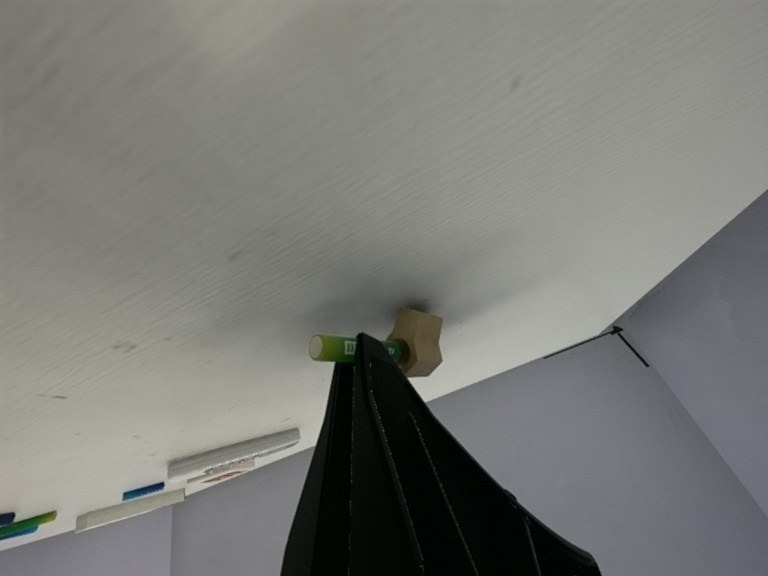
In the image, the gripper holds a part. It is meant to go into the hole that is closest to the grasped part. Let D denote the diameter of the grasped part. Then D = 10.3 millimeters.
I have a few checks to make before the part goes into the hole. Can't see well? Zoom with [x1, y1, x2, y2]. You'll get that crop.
[330, 290, 450, 410]
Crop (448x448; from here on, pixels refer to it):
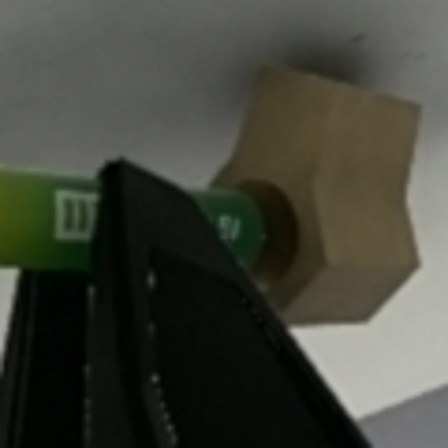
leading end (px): (241, 233)
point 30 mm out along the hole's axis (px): (93, 225)
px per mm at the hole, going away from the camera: 6.2
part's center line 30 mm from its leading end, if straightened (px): (74, 223)
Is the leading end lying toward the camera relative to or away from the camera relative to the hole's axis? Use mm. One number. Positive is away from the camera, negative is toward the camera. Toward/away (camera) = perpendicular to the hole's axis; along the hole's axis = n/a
-0.4
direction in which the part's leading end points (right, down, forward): [0.68, 0.20, 0.70]
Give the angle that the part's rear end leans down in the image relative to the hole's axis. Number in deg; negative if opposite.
0
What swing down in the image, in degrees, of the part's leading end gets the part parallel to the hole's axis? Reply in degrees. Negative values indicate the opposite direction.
0
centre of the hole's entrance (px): (253, 234)
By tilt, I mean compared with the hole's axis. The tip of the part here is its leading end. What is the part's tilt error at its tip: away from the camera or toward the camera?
The tip is off by 5° toward the camera.
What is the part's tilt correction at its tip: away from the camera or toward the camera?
The tip needs 5° away from the camera.
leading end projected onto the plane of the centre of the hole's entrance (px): (256, 234)
